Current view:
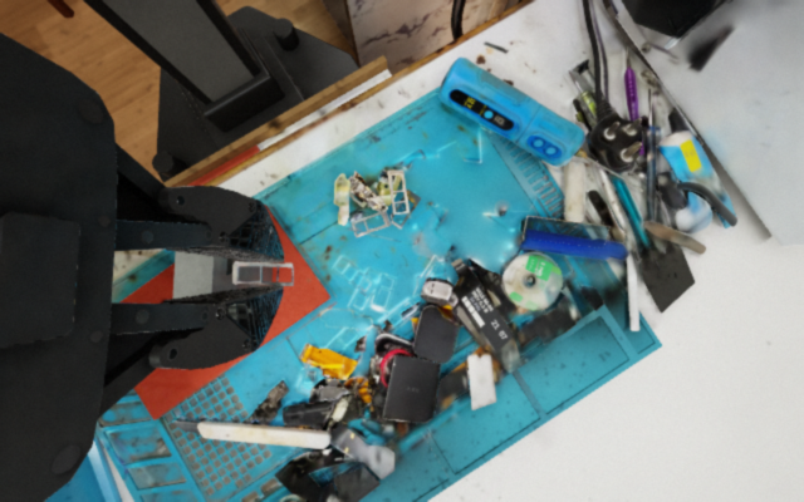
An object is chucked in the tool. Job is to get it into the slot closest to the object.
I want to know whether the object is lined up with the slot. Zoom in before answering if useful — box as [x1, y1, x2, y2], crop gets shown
[180, 190, 310, 320]
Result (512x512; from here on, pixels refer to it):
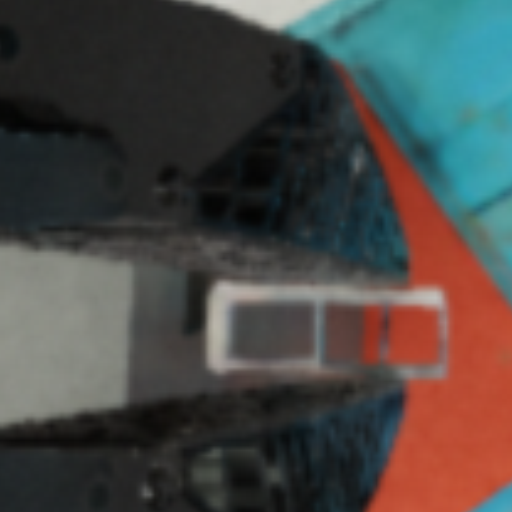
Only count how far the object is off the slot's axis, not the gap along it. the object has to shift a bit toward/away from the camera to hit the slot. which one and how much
away, 9.0 mm
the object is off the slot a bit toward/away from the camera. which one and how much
toward, 9.0 mm
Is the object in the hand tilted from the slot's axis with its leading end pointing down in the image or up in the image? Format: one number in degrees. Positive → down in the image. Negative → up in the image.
0.2
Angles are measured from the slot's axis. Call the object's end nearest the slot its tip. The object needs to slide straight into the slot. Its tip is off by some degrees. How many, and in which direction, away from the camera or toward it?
4.2 degrees, toward the camera.
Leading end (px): (209,326)
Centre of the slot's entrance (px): (197,278)
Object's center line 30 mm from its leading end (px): (404,332)
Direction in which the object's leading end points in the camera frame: [-1.00, -0.04, -0.07]
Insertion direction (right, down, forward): [-1.00, -0.04, 0.00]
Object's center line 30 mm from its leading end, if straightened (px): (400,333)
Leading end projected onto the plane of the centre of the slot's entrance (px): (162,324)
